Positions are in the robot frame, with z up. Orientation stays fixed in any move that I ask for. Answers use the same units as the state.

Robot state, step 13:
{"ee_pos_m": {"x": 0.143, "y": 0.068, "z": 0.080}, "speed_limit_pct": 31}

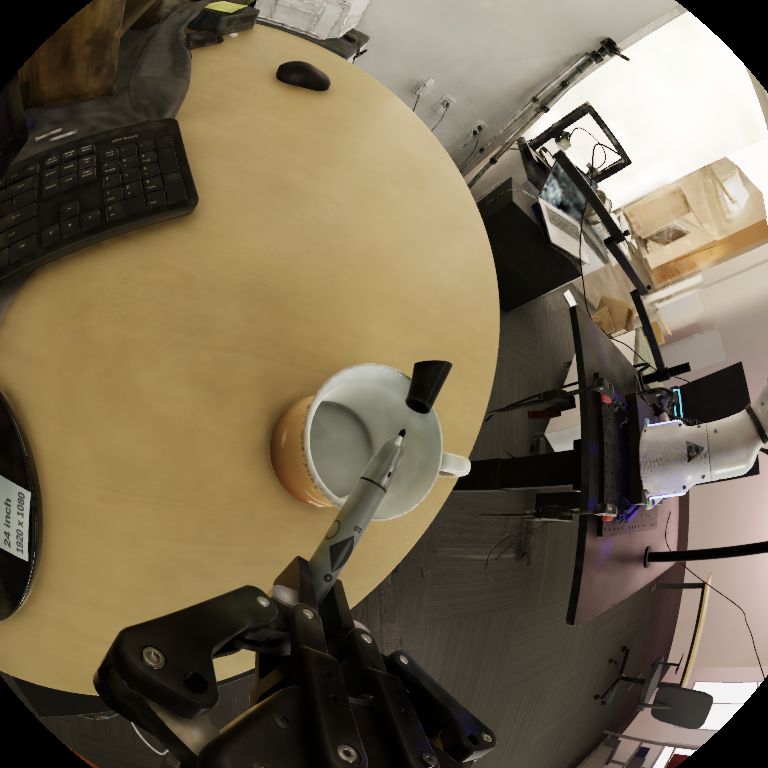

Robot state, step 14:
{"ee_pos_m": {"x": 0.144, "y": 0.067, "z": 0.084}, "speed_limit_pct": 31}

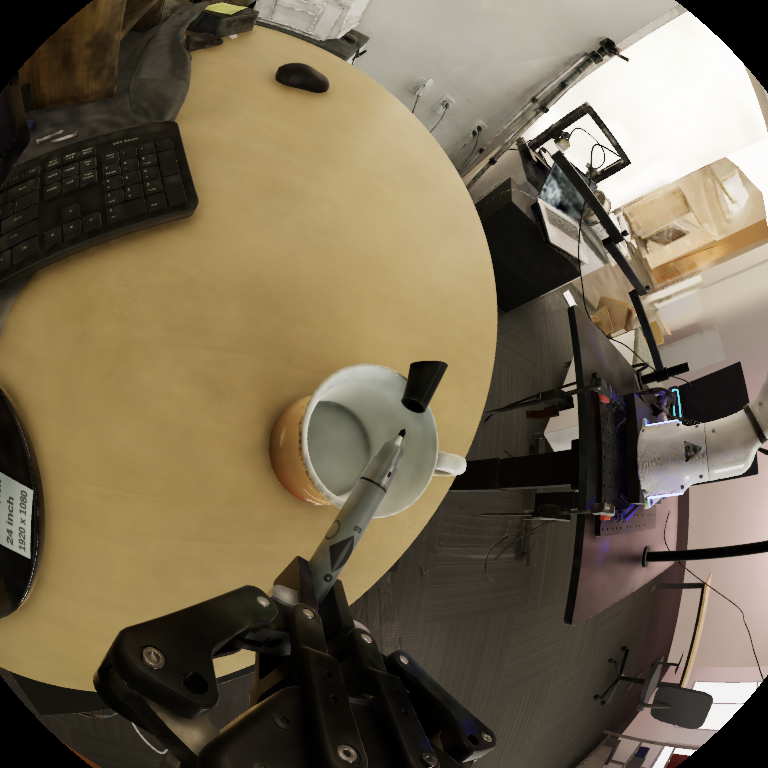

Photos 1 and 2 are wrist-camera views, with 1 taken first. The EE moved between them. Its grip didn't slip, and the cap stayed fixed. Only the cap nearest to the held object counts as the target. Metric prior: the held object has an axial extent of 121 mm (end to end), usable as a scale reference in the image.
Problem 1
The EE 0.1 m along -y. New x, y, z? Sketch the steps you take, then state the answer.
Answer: Now at {"x": 0.144, "y": 0.067, "z": 0.084}
Move by {"x": 0.000, "y": -0.100, "z": 0.000}
x: 0.144 + 0.000 = 0.144
y: 0.067 - 0.100 = -0.033
z: 0.084 + 0.000 = 0.084
So: {"x": 0.144, "y": -0.033, "z": 0.084}
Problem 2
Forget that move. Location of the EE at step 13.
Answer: {"x": 0.143, "y": 0.068, "z": 0.080}
